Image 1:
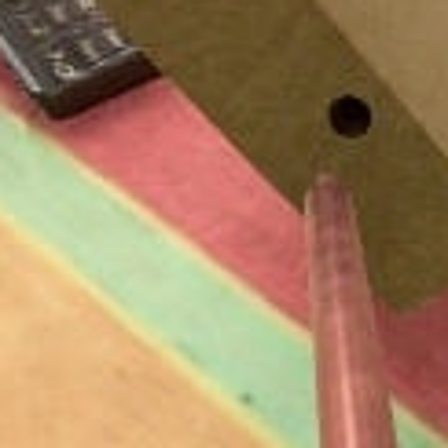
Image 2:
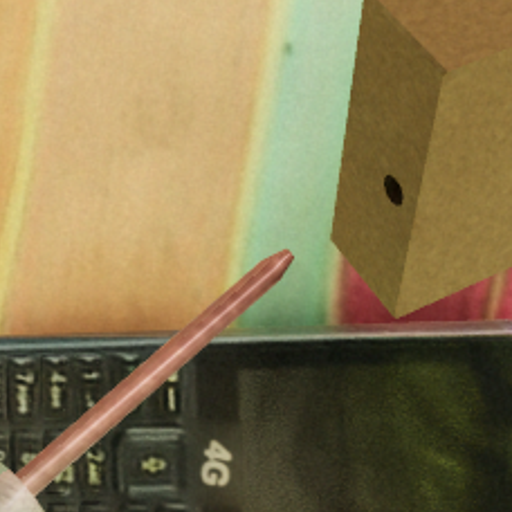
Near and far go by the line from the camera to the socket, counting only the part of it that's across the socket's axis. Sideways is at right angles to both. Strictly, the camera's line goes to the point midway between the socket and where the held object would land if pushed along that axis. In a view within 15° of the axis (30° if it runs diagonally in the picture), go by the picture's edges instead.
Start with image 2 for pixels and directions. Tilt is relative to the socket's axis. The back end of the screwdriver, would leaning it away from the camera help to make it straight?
Yes

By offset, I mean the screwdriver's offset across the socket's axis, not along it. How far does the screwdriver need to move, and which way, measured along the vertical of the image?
2.6 mm toward the top

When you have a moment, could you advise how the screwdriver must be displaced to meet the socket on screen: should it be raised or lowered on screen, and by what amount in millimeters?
Raised, 2.6 mm

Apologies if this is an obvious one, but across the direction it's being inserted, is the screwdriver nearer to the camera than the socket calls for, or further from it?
nearer

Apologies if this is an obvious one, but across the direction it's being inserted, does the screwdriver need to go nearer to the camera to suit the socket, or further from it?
further

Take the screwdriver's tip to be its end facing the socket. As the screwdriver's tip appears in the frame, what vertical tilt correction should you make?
Tip tilted down
